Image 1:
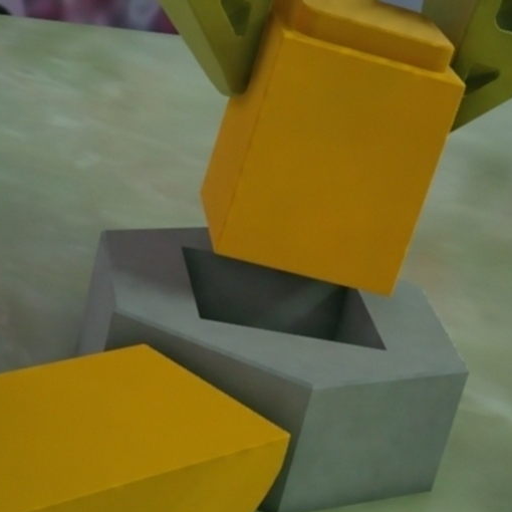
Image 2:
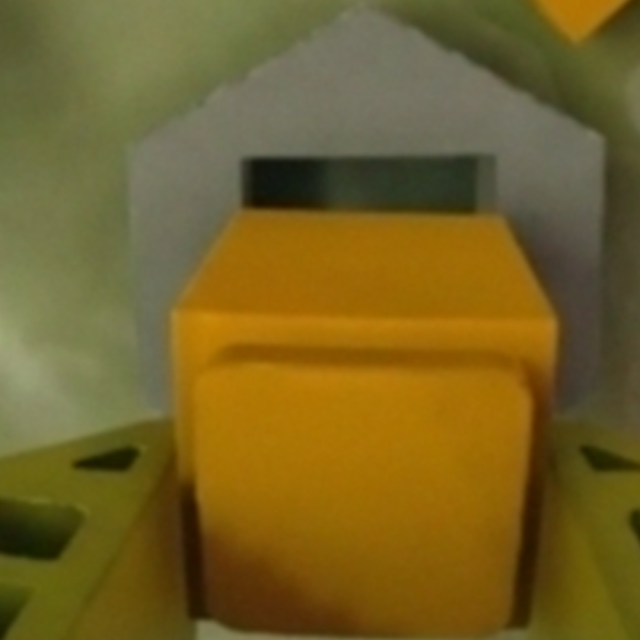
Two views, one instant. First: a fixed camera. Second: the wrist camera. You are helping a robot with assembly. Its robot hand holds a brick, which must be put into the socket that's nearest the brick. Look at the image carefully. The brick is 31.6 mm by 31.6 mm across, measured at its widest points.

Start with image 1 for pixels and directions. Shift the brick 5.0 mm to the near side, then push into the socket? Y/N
No. Tilt the brick's back end 3° left, pivoting on its leading end. Then make that move, and slide it straight in.
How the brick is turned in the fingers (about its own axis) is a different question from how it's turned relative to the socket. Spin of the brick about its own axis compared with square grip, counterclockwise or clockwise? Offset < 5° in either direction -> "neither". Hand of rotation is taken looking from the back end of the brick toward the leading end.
neither
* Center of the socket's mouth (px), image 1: (280, 296)
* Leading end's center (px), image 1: (291, 243)
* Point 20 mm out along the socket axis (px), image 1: (308, 191)
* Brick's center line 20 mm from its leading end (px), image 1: (326, 138)
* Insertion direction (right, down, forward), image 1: [-0.24, 0.90, 0.37]
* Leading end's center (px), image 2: (367, 337)
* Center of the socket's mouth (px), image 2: (370, 280)
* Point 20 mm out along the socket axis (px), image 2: (378, 329)
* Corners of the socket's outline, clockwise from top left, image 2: (239, 157), (496, 153), (493, 391), (248, 397)
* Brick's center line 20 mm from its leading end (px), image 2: (364, 403)
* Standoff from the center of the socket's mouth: 8.3 mm
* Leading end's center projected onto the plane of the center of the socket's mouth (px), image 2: (364, 316)
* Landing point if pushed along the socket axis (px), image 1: (280, 286)
